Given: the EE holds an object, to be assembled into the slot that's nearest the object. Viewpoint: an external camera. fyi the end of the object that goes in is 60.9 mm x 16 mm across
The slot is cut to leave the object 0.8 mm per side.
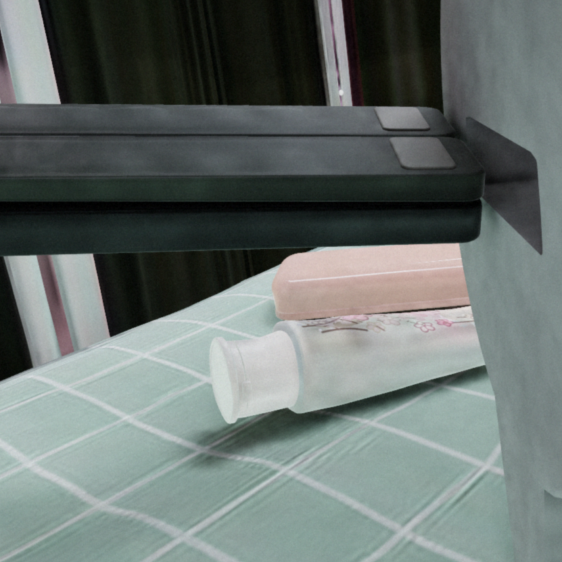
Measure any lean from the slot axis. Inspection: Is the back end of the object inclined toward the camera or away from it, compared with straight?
The back end is inclined 3° toward the camera.
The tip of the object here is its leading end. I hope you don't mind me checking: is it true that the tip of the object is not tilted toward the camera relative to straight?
Yes
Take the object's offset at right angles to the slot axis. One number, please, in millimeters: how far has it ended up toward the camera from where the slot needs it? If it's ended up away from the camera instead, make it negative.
-30 mm
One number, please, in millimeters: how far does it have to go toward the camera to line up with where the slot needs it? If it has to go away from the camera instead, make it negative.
+30 mm
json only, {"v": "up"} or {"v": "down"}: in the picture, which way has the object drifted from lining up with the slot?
{"v": "up"}
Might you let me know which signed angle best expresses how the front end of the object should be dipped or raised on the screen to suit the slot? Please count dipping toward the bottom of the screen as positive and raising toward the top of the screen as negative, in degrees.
-6°
